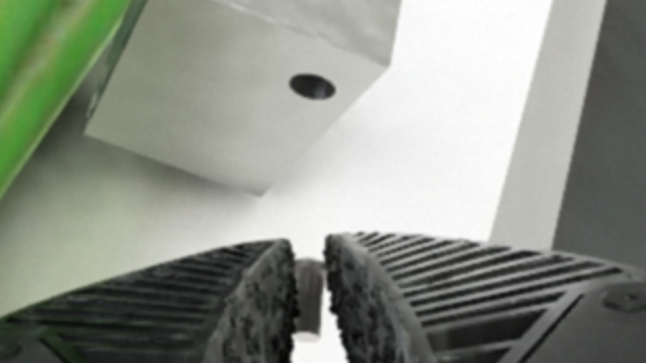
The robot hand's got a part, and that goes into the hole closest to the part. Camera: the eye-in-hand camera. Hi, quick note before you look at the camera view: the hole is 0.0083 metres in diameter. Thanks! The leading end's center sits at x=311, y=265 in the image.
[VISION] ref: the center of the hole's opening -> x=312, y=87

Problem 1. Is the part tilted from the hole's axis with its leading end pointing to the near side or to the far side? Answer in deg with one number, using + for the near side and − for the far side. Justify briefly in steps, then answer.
Leading end at x=311, y=265
10 mm back along its center line: x=307, y=330
If it were straight, that would be at x=298, y=331
The difference has a component of 1.8 px to the near side
At about 2.29 px/mm, that's 1.8 / 2.29 = 0.8 mm
Its back end leans asin(0.8 / 10) = 5° that way, so its leading end points to the far side
Final answer: -5

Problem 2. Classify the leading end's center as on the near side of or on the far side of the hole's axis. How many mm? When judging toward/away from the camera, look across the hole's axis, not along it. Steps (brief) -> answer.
Leading end at x=311, y=265, hole at x=312, y=87
Gap along the axis ≈ 35.1 mm
Pushed straight in, it lands at x=350, y=66
Its miss has a component of 27.5 px to the near side
Scale that way ≈ 3.15 px/mm
Offset = 27.5 / 3.15 = 8.7 mm
Final answer: near side, 8.7 mm

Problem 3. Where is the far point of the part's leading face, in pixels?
x=309, y=276

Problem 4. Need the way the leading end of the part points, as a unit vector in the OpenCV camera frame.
[0.11, -0.78, 0.62]
